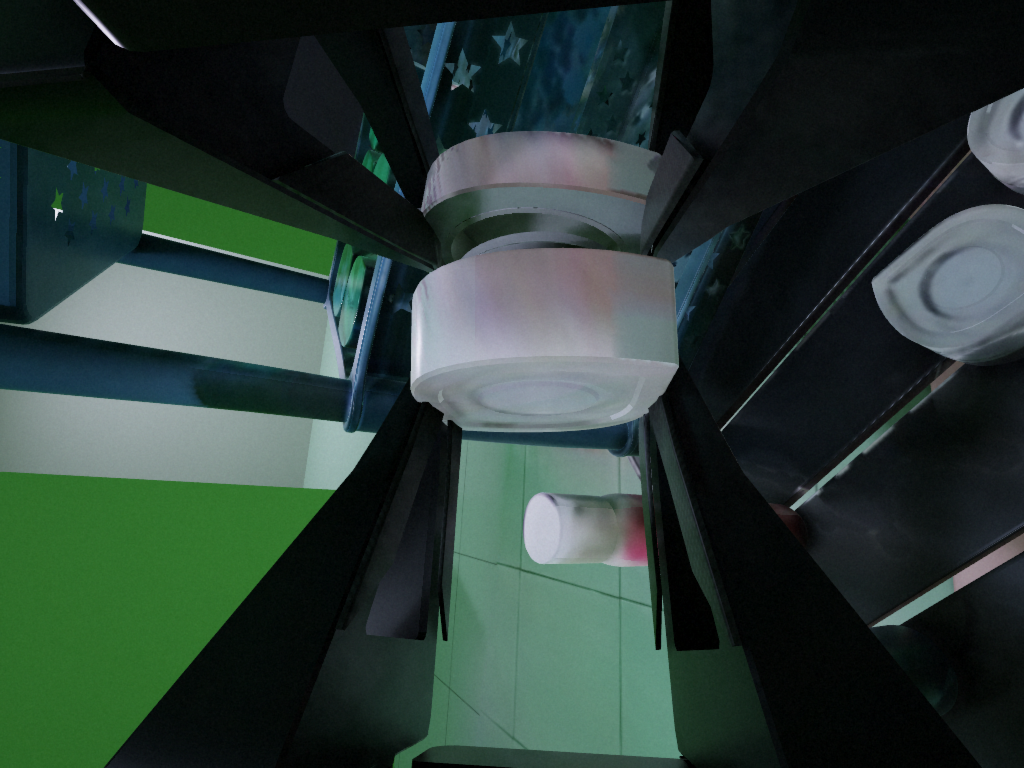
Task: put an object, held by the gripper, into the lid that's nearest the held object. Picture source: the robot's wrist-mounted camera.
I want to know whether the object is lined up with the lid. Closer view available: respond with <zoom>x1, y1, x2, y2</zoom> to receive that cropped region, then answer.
<zoom>330, 150, 660, 480</zoom>
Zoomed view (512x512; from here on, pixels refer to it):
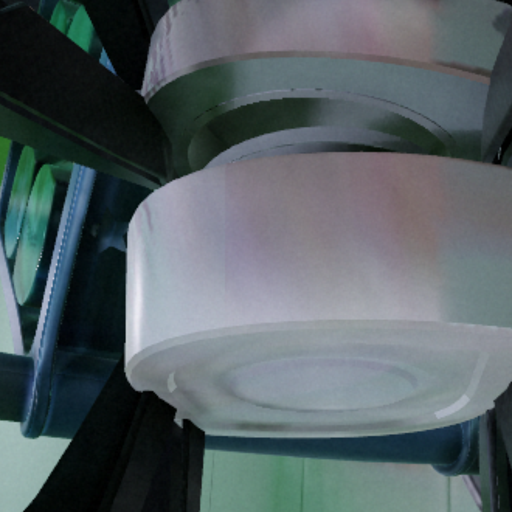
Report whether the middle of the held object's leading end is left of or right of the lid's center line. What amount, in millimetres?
right, 0.6 mm
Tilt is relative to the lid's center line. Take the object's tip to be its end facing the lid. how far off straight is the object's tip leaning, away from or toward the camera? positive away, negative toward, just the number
+3.7°
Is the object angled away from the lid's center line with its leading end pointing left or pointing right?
left
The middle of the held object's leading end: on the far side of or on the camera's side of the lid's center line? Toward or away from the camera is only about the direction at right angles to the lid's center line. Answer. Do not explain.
camera's side
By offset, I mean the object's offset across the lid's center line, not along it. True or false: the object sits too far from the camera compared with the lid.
False
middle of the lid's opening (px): [319, 173]
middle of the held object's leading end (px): [321, 200]
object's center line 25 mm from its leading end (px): [324, 372]
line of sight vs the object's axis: 61.1°
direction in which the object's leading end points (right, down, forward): [0.00, -0.96, 0.30]
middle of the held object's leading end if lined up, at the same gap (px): [316, 207]
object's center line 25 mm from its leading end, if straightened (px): [307, 374]
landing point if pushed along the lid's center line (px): [323, 165]
